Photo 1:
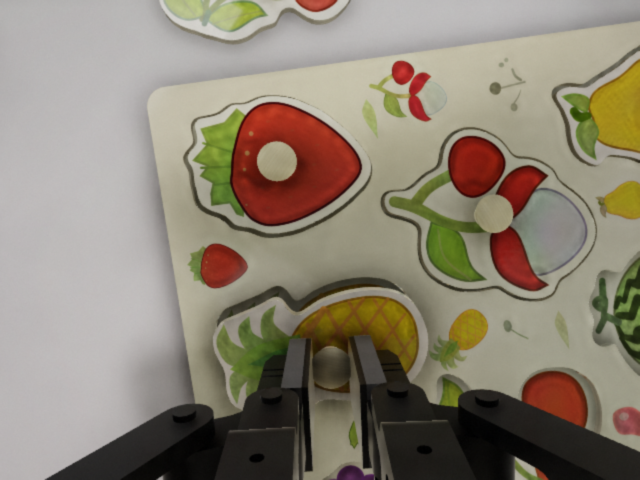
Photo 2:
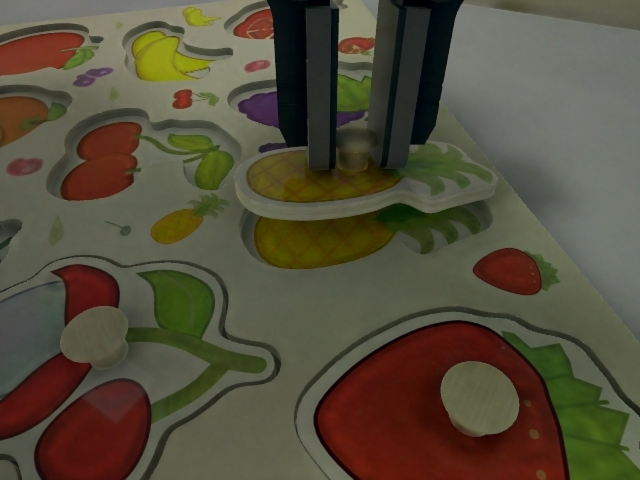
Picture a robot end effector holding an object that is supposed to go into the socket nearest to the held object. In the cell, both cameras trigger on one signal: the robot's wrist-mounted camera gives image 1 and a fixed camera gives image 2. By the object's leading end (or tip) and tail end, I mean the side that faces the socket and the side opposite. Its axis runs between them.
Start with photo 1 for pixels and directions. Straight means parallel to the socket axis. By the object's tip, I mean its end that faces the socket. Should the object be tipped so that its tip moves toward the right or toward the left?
Its tip should move toward the left.

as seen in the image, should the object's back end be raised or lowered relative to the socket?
it should be raised.

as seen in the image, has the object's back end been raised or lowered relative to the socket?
it's been lowered.

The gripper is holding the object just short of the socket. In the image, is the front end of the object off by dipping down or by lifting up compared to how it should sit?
up
